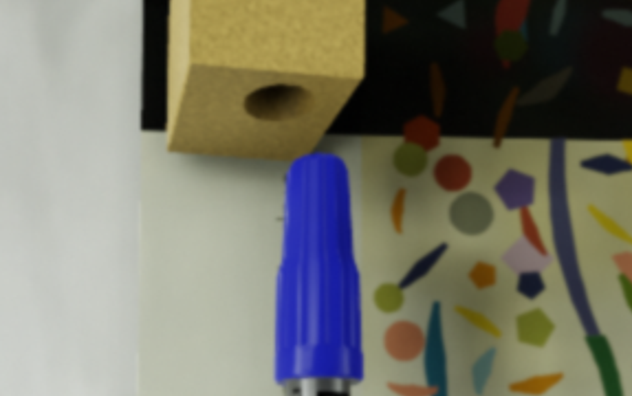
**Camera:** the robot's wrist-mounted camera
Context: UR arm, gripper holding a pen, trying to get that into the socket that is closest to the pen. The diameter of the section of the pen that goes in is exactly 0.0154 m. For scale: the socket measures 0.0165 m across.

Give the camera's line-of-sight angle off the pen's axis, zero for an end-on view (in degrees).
65
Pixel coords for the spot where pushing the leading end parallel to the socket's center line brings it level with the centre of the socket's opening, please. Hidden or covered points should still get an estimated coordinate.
(317, 100)
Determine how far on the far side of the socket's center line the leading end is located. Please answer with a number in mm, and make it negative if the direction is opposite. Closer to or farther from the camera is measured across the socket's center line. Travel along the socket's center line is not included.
0
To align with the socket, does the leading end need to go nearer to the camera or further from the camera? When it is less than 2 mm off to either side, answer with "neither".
neither
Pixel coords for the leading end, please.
(317, 165)
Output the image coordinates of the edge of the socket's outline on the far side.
(279, 121)
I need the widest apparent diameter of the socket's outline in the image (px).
74
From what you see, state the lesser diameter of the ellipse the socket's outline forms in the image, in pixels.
37
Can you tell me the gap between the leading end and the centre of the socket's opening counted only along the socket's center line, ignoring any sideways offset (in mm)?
15
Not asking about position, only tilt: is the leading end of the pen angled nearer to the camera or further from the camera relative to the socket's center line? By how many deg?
2° further
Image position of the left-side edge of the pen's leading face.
(287, 166)
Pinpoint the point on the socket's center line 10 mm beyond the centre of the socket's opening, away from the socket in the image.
(278, 145)
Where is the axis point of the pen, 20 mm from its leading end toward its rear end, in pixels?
(317, 250)
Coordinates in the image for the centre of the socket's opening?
(279, 103)
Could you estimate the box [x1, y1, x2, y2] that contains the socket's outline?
[242, 84, 316, 121]
